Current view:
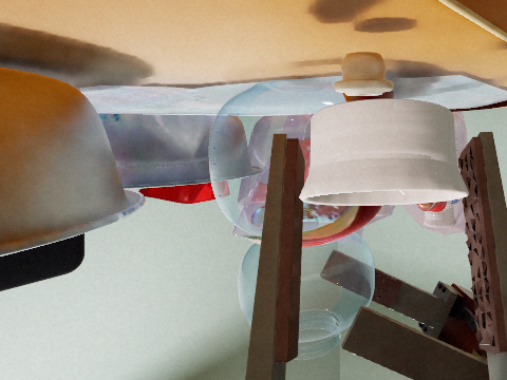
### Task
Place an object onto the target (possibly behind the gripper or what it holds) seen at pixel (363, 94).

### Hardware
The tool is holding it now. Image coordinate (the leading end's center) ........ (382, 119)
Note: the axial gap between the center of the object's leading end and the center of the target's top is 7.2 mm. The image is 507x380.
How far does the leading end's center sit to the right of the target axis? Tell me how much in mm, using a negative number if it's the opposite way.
+5
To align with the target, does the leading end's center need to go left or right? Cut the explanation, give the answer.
left
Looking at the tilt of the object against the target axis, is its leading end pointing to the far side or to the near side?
far side
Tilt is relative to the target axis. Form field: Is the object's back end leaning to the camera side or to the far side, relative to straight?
The back end leans 14° to the camera side.
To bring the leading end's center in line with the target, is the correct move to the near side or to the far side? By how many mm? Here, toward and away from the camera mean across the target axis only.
Unclear from this view: probably between 15 mm to the near side and 2 mm to the far side. I'd look again from closer, or from another side.
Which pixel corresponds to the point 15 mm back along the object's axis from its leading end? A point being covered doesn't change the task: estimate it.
(383, 170)
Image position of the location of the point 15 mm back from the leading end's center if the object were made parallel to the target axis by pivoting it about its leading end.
(383, 170)
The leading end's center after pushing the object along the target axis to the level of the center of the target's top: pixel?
(382, 95)
